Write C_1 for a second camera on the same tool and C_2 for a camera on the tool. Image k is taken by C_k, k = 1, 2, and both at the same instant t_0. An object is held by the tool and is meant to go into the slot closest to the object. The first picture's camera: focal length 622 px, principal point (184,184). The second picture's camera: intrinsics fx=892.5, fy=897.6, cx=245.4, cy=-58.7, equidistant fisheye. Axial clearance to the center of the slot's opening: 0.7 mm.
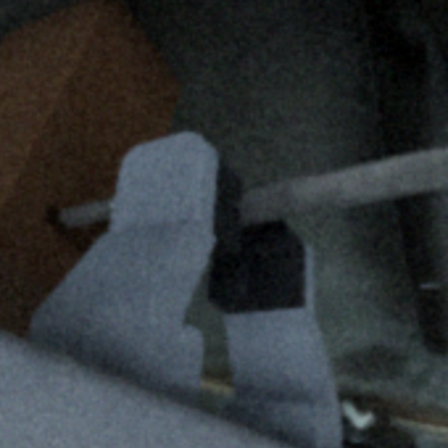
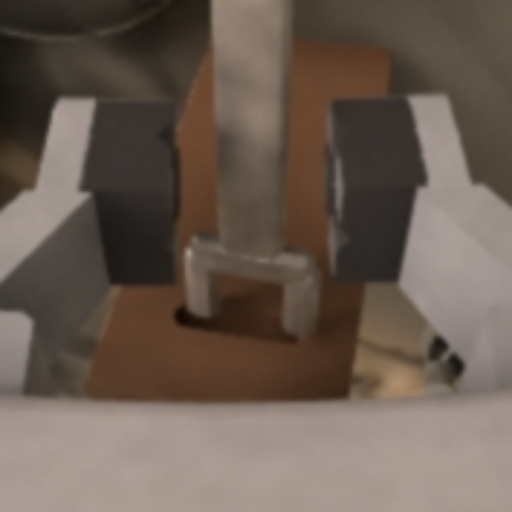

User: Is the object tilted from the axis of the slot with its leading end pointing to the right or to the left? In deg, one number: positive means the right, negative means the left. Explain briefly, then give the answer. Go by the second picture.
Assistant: Leading end at (251,321)
50 mm back along its center line: (251,80)
If it were straight, that would be at (247,82)
The difference has a component of 4.9 px to the right
At about 8.51 px/mm, that's 4.9 / 8.51 = 0.6 mm
Its rear end leans asin(0.6 / 50) = 1° that way, so its leading end points to the left
So: -1

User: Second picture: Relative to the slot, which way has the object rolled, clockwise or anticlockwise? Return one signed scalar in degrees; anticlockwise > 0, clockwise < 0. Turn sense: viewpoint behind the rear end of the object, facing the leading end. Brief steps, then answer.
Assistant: Across its leading end, its midline runs from (190,308) to (314,333)
Matched to the slot, that would run from (189,310) to (315,330)
So it's rolled about 2° clockwise
So: -2

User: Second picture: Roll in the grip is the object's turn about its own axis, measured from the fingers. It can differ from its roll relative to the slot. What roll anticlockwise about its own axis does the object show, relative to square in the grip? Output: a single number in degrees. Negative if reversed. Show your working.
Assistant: Across its leading end, its midline runs from (190,308) to (314,333)
Square in the fingers, that would run from (187,321) to (315,319)
So it's rolled about 14° clockwise
So: -14
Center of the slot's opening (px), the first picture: (74,236)
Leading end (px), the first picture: (82,239)
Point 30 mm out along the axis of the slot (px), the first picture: (183,214)
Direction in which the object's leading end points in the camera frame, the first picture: [-0.84, 0.20, 0.50]
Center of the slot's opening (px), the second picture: (239,324)
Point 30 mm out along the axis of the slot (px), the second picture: (234,199)
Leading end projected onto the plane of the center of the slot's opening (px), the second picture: (251,323)
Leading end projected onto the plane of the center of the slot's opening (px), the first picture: (79,240)

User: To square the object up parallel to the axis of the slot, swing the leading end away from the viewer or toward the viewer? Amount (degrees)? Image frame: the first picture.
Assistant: Away, 1°
